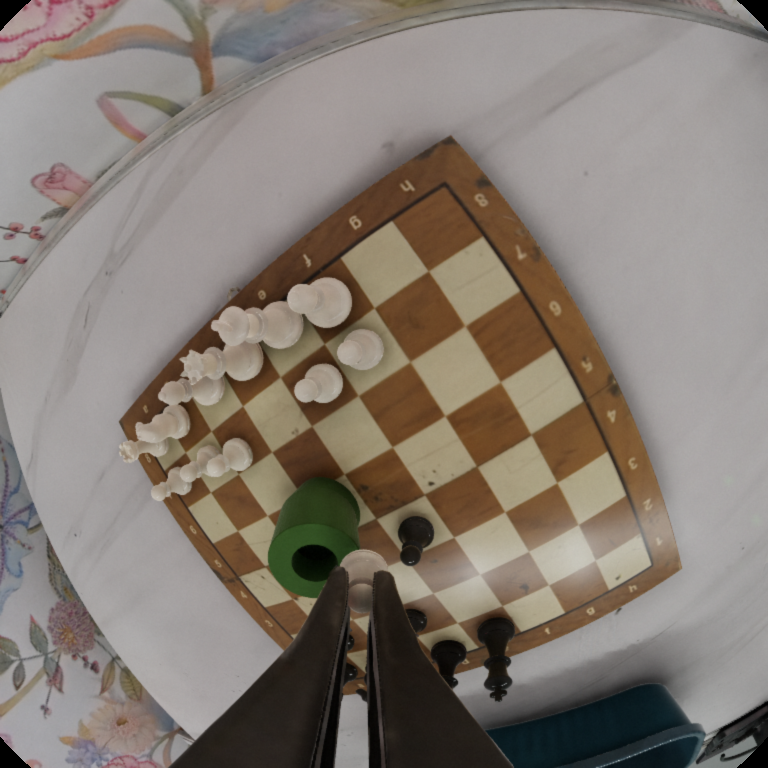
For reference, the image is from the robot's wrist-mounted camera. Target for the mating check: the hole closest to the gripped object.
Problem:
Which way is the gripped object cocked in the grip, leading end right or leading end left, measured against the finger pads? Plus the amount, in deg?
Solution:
0 degrees
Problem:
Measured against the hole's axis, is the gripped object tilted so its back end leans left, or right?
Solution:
Left
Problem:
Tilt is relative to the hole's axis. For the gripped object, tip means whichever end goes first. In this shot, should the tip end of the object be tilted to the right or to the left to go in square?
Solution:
It should be tilted to the left.
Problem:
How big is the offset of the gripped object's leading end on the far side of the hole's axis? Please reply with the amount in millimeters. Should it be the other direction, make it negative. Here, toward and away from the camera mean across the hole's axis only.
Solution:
-5.0
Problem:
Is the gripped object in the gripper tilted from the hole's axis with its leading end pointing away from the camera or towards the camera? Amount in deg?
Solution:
Away, 13 degrees
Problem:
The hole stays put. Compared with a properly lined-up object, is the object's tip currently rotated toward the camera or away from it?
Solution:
The tip is rotated 13° away from the camera.
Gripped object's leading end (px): (363, 571)
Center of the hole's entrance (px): (314, 563)
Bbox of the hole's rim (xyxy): [291, 544, 337, 581]
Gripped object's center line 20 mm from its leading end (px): (362, 598)
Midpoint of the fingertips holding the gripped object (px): (363, 581)
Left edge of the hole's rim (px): (291, 563)
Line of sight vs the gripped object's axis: 23 degrees
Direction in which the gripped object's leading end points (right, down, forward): [-0.03, 0.11, 0.99]
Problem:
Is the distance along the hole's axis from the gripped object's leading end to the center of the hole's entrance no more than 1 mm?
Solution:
No
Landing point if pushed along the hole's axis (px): (360, 551)
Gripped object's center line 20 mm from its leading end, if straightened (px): (369, 611)
